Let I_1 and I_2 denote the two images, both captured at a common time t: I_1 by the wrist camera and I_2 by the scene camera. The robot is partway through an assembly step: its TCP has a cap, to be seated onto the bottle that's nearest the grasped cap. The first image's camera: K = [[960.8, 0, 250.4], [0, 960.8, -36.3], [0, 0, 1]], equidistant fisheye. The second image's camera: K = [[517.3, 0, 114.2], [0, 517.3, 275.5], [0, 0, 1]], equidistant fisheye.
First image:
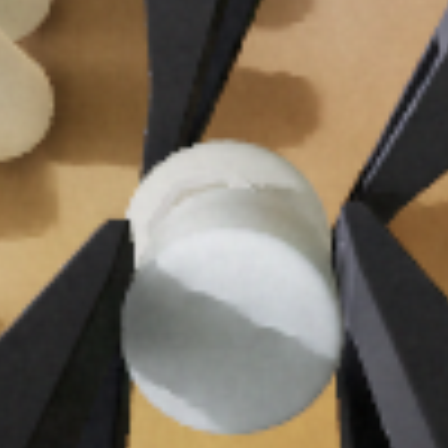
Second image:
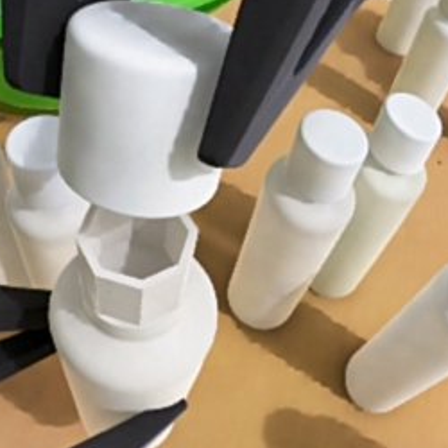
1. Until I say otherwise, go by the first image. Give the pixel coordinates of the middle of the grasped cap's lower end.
(235, 279)
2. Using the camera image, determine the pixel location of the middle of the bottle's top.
(215, 239)
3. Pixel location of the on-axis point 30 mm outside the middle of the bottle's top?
(200, 230)
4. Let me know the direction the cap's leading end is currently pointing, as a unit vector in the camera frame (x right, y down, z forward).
[0.00, 0.03, 1.00]
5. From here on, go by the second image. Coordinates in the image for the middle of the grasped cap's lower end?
(137, 165)
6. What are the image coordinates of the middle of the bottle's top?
(136, 233)
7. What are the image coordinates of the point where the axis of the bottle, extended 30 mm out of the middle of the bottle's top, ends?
(140, 94)
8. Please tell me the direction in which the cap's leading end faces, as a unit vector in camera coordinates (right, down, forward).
[-0.12, 0.67, 0.74]
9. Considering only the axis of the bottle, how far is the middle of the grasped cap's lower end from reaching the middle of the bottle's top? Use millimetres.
9 mm
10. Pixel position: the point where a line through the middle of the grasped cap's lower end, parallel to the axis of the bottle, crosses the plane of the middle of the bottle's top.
(136, 201)
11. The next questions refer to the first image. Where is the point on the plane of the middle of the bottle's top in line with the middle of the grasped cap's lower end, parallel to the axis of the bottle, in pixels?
(238, 278)
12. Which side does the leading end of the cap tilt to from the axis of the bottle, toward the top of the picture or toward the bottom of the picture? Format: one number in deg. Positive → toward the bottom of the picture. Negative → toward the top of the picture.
-16.3
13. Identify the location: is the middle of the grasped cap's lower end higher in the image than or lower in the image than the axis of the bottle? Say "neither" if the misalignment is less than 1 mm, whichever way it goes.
Lower
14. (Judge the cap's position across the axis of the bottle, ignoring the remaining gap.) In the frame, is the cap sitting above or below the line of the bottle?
Below
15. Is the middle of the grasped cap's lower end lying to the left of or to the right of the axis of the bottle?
Right
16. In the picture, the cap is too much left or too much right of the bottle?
Too much right
